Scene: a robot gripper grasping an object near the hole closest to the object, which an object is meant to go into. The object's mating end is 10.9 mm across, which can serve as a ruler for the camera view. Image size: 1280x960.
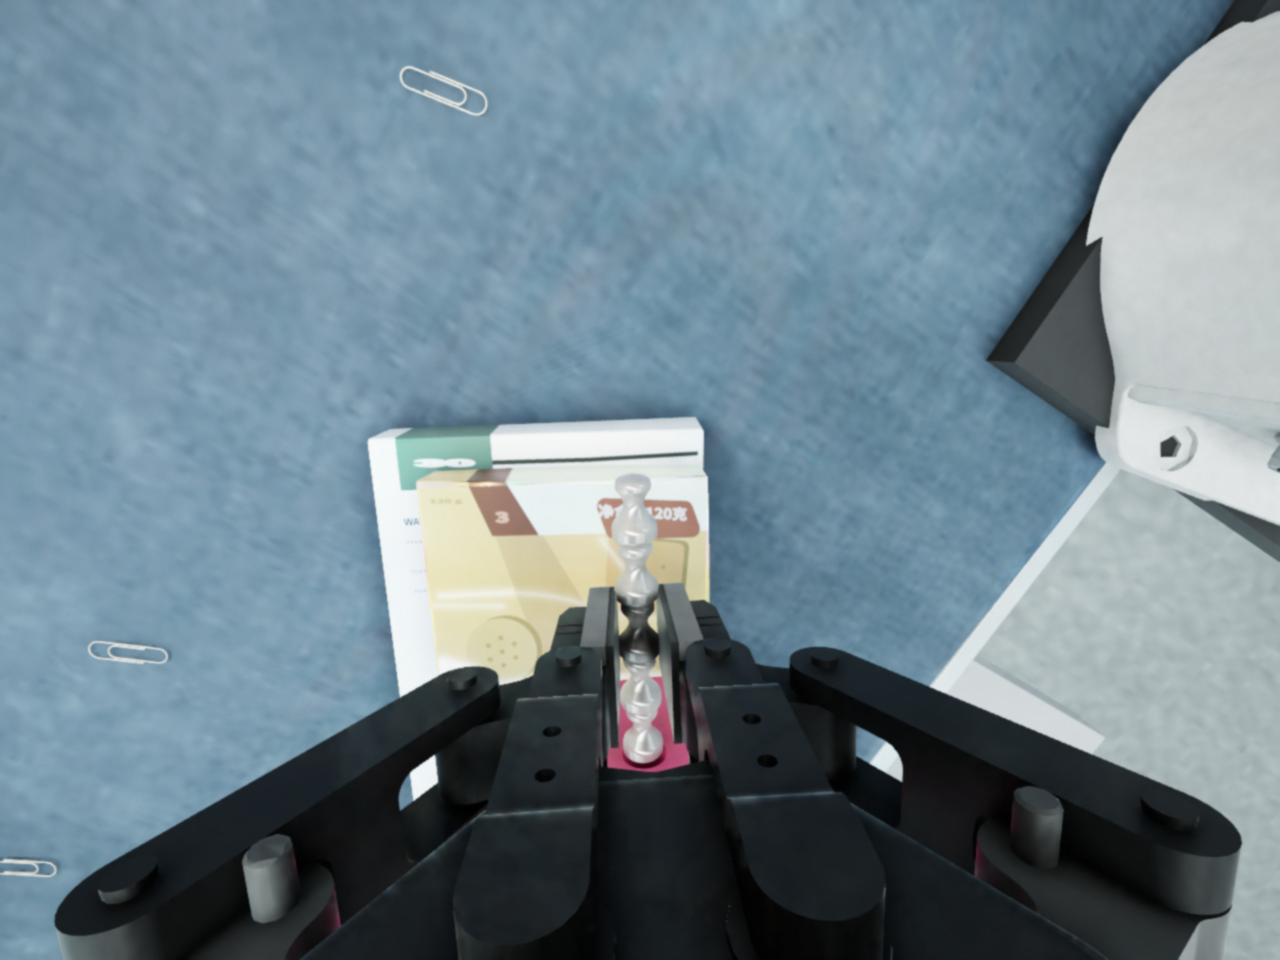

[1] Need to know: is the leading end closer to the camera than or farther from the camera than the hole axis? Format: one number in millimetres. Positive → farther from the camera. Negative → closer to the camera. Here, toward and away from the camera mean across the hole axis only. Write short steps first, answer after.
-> Leading end at (643, 749), hole at (644, 753)
Gap along the axis ≈ 0.8 mm
Pushed straight in, it lands at (643, 752)
Its miss has a component of 0.6 px farther from the camera
Scale that way ≈ 2.44 px/mm
Offset = 0.6 / 2.44 = 0.2 mm
Final answer: 0.2
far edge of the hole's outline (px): (643, 738)
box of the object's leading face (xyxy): [623, 735, 663, 765]
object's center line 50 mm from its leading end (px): (637, 590)
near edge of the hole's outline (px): (644, 768)
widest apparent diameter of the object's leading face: 40 px
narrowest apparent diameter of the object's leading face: 30 px
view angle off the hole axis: 52 degrees
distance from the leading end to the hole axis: 0.3 mm
